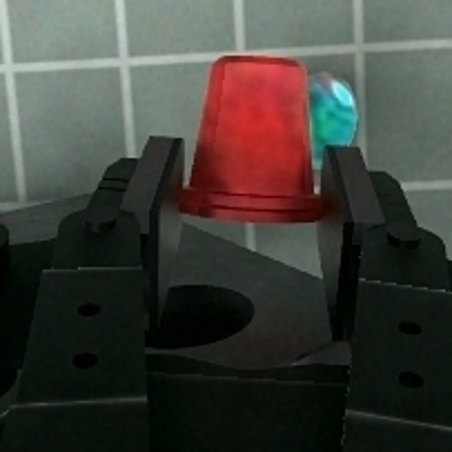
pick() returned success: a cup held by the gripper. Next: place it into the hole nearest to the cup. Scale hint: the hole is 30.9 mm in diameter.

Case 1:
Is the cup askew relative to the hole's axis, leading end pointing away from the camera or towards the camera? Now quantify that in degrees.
towards, 11°

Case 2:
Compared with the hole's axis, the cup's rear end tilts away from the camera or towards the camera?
away

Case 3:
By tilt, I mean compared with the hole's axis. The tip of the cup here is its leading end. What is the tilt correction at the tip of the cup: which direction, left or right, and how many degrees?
Right, 7°

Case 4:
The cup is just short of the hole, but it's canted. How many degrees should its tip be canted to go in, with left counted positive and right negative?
-7°

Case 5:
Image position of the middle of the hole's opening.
[181, 314]

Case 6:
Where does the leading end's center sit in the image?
[249, 213]

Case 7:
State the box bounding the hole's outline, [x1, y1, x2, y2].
[107, 284, 255, 349]

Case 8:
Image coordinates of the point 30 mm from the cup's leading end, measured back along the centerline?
[258, 66]

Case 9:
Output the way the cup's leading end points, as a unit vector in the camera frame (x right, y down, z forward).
[-0.06, 1.00, -0.02]

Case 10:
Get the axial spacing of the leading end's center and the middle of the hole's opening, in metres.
0.0213 m

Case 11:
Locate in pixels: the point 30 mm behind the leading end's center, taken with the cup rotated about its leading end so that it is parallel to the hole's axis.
[241, 67]

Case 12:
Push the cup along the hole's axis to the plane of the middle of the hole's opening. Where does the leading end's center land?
[255, 311]

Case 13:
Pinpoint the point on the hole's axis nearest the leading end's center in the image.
[174, 216]
